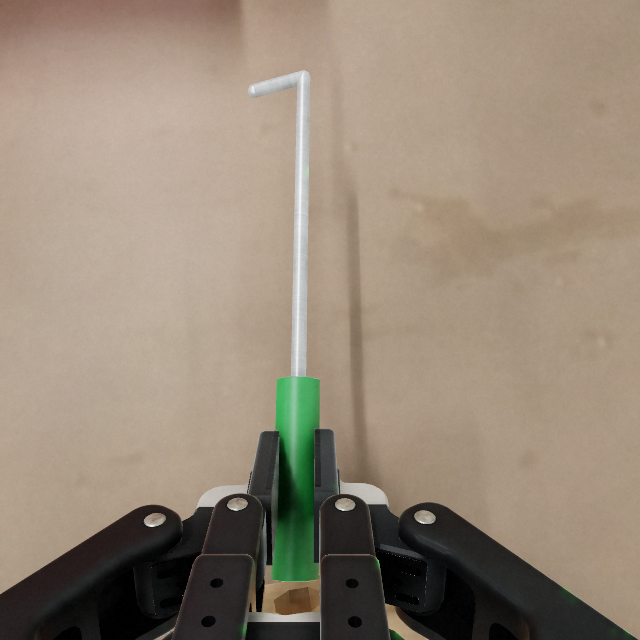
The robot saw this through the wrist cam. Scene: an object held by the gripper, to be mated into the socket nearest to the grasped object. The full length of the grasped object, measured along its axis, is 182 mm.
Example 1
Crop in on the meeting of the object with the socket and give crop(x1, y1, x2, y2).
crop(130, 320, 450, 640)
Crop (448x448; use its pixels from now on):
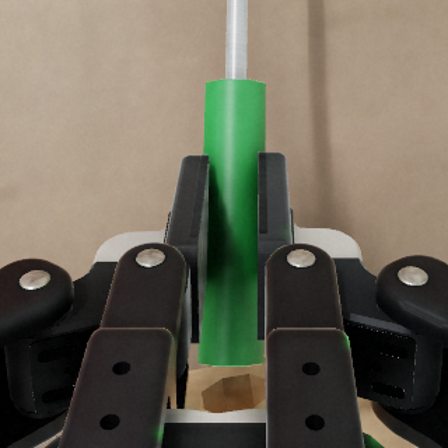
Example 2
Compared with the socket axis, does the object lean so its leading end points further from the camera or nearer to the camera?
nearer
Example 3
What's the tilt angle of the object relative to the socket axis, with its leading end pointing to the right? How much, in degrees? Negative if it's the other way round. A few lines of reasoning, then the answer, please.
Leading end at [230, 362]
50 mm back along its center line: [234, 126]
If it were straight, that would be at [193, 132]
The difference has a component of 43.7 px to the right
At about 4.53 px/mm, that's 43.7 / 4.53 = 9.6 mm
Its tail end leans asin(9.6 / 50) = 11° that way, so its leading end points to the left
So: -11
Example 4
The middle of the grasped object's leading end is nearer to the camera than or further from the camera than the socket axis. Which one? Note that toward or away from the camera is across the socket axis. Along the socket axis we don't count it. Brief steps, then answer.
Leading end at [230, 362], socket at [235, 393]
Gap along the axis ≈ 9.0 mm
Pushed straight in, it lands at [237, 403]
Its miss has a component of 9.6 px nearer to the camera
Scale that way ≈ 2.41 px/mm
Offset = 9.6 / 2.41 = 4.0 mm
So: nearer
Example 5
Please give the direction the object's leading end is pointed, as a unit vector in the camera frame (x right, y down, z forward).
[-0.01, 0.96, -0.29]
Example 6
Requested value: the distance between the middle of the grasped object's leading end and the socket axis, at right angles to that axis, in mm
4.0 mm
